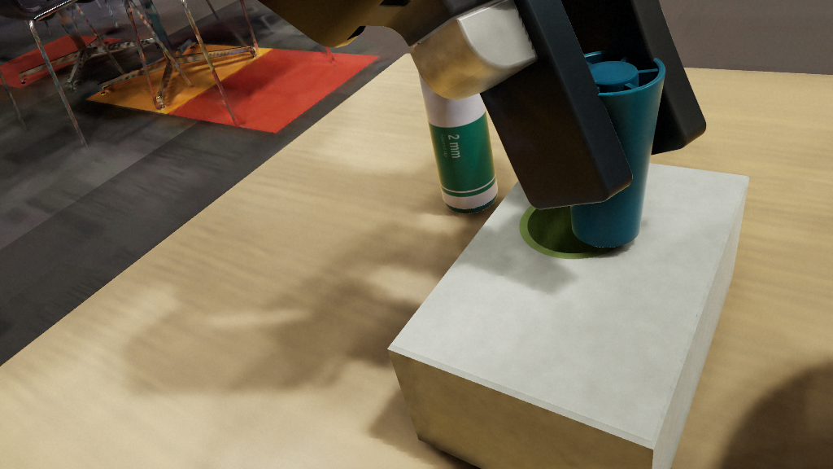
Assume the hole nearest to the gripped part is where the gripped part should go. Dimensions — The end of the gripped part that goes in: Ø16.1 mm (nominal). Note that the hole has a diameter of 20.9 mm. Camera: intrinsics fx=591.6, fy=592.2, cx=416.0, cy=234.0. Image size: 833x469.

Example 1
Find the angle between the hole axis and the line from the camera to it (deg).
51.8°
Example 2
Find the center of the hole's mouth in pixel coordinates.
(574, 222)
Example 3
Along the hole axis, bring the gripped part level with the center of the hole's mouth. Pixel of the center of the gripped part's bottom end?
(605, 236)
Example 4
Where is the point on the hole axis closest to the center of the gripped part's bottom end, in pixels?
(574, 214)
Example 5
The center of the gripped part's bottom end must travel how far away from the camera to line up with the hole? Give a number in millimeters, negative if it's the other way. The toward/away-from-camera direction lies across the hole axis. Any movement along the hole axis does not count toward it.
5.1
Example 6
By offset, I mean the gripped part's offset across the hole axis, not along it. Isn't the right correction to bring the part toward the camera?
No
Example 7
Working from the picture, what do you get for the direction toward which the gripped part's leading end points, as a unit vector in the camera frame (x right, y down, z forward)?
[0.18, 0.77, 0.61]
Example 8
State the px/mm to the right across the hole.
4.6
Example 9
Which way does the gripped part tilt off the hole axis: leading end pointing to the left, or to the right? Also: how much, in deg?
Left, 1.2°
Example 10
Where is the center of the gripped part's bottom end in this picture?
(605, 227)
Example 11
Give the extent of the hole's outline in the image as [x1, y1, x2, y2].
[527, 195, 623, 253]
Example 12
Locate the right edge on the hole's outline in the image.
(623, 221)
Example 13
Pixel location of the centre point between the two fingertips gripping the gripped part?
(618, 172)
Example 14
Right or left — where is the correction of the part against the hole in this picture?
Left
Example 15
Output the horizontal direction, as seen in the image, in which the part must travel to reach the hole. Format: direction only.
left
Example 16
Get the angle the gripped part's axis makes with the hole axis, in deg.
1.2°
